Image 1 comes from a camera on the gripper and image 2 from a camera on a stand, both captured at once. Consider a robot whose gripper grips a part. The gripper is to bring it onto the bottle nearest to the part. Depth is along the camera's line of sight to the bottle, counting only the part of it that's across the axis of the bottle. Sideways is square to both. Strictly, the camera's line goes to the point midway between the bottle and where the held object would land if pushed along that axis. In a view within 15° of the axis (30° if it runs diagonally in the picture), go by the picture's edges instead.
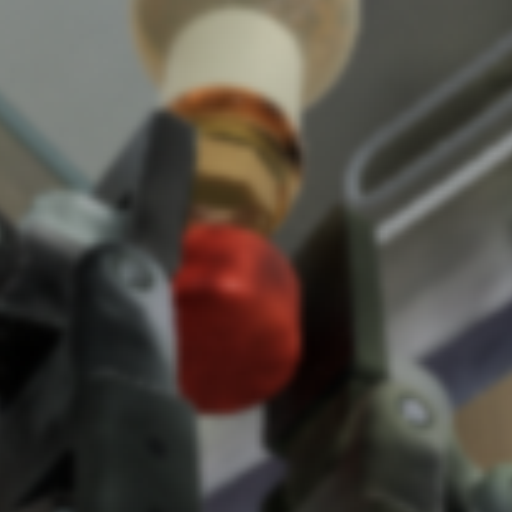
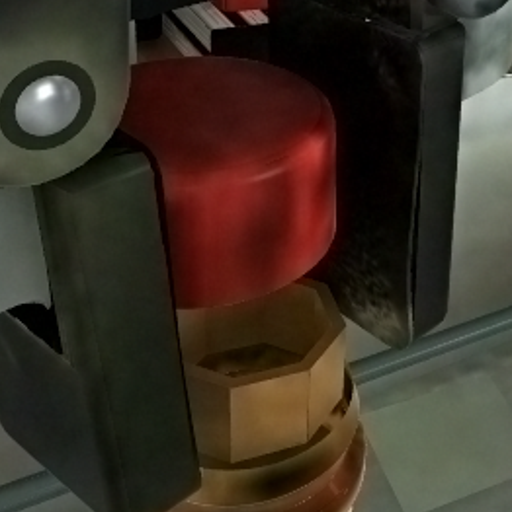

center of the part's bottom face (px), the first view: (213, 293)
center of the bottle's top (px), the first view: (210, 226)
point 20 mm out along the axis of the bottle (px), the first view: (198, 304)
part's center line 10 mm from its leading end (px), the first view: (209, 337)
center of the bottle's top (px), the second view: (249, 322)
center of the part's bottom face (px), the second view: (206, 229)
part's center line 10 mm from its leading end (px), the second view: (200, 143)
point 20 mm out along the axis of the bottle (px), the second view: (248, 161)
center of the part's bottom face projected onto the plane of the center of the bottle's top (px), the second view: (209, 326)
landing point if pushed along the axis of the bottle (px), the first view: (220, 246)
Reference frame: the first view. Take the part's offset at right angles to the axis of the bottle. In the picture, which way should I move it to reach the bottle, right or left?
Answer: left
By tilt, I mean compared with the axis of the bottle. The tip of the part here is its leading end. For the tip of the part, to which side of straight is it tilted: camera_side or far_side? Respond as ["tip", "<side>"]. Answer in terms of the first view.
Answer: ["tip", "camera_side"]
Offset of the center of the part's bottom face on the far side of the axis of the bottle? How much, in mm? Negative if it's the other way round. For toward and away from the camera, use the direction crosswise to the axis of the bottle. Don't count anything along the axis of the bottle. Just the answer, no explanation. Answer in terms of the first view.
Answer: 3
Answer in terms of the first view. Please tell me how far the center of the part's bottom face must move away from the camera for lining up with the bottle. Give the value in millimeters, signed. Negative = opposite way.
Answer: -3
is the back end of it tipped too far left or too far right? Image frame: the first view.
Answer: right
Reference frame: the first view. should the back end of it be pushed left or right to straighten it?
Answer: left
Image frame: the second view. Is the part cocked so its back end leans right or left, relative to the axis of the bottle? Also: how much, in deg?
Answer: left, 2°
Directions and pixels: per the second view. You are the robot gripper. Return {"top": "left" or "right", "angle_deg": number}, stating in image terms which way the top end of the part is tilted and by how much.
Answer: {"top": "left", "angle_deg": 2}
